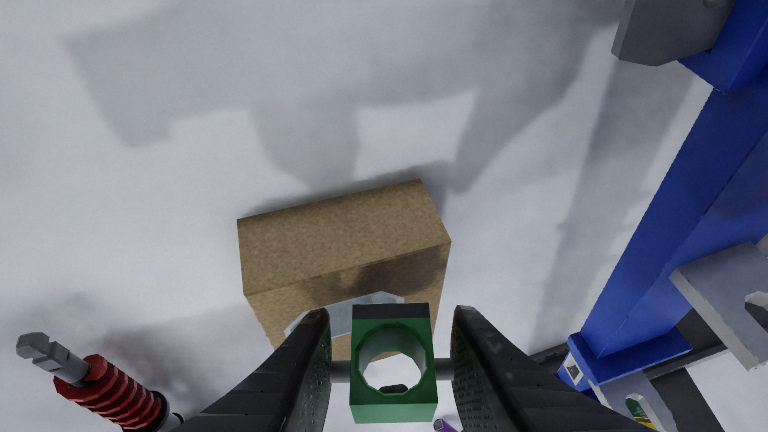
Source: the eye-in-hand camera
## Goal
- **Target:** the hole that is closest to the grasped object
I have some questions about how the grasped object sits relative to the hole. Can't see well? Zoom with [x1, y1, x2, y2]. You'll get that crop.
[260, 120, 570, 430]
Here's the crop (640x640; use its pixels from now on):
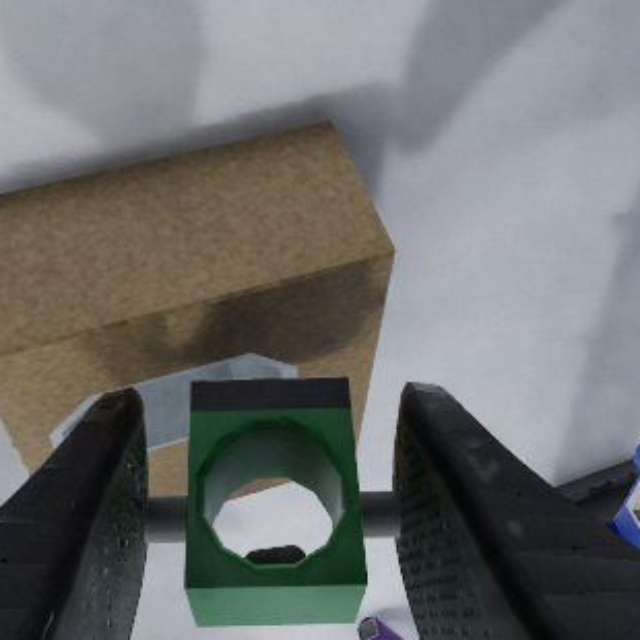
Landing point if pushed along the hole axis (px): (250, 350)
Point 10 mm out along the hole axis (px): (192, 466)
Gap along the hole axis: 10.0 mm
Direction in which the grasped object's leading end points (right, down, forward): [-0.02, -0.78, 0.62]

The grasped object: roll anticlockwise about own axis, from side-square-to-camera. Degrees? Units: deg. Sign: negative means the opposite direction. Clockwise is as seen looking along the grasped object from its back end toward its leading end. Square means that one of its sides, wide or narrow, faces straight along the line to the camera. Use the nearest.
-1
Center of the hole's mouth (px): (178, 409)
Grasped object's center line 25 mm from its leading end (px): (275, 587)
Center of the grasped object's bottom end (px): (269, 407)

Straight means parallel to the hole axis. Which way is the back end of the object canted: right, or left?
It's canted left.

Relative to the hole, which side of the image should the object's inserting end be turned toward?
Left

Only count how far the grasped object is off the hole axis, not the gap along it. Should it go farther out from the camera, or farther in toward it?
Farther out from the camera, 12.0 mm.

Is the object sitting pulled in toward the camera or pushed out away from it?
Pulled in toward the camera, 12.0 mm.
